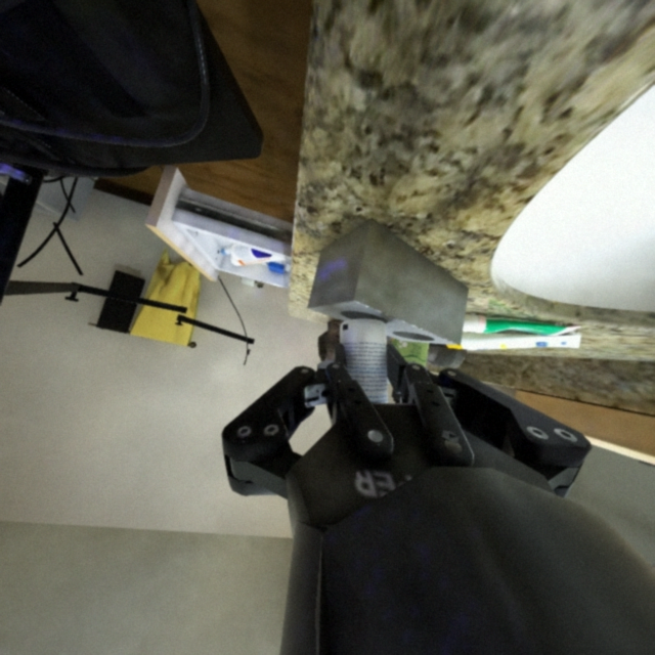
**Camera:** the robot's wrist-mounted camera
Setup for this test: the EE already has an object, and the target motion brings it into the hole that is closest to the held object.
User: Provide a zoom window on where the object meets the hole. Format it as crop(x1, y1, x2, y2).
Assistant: crop(290, 270, 420, 400)
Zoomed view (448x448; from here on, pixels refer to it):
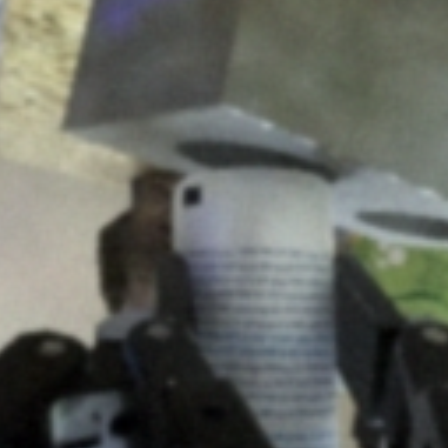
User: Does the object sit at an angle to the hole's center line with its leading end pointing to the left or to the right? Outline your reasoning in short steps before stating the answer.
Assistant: Leading end at [251, 180]
30 mm back along its center line: [252, 304]
If it were straight, that would be at [226, 301]
The difference has a component of 26.0 px to the right
At about 4.28 px/mm, that's 26.0 / 4.28 = 6.1 mm
Its rear end leans asin(6.1 / 30) = 12° that way, so its leading end points to the left
=> left
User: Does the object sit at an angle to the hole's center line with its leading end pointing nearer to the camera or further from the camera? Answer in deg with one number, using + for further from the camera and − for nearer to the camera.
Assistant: 1
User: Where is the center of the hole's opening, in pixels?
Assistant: [254, 164]
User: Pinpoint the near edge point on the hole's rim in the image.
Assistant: [258, 146]
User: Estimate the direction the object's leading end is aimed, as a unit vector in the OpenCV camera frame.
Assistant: [0.02, -0.99, 0.17]
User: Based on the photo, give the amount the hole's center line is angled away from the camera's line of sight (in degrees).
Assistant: 78 degrees
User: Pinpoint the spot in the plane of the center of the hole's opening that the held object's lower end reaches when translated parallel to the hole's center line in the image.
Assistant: [255, 162]
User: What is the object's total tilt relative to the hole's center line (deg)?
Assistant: 12 degrees
